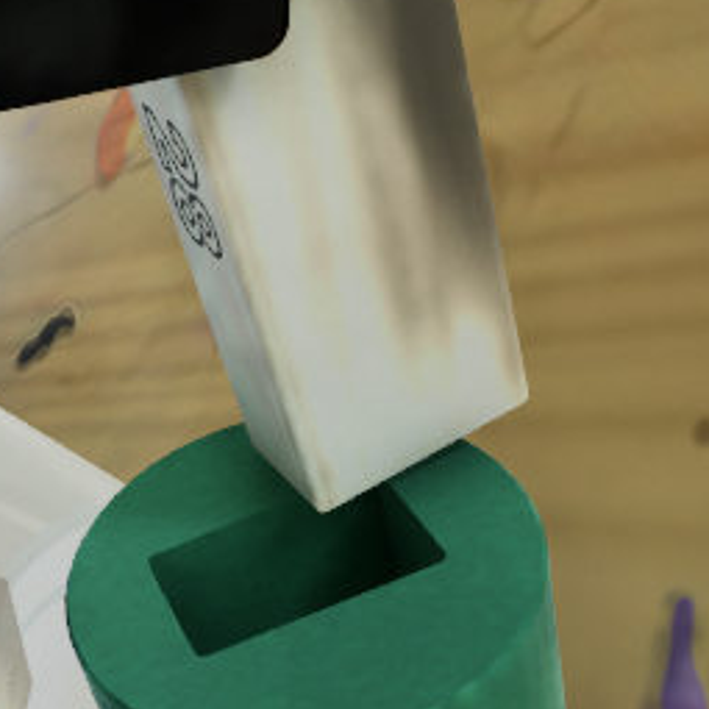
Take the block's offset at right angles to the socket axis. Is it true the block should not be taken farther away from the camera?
Yes

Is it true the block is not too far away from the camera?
No

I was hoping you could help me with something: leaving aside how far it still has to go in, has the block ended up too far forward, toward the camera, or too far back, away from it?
back

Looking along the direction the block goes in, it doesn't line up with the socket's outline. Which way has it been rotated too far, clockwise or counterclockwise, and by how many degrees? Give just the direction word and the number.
counterclockwise 7

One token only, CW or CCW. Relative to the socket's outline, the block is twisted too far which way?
CCW

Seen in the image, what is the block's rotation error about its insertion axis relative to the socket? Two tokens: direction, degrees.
anticlockwise 7

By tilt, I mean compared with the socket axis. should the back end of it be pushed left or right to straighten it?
right

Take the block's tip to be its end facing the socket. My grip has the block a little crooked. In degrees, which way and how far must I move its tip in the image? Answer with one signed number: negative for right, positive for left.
3°

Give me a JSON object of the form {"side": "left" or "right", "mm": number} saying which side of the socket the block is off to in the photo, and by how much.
{"side": "right", "mm": 12}

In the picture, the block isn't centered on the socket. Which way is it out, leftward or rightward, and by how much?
Rightward, 12 mm

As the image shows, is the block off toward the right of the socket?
Yes
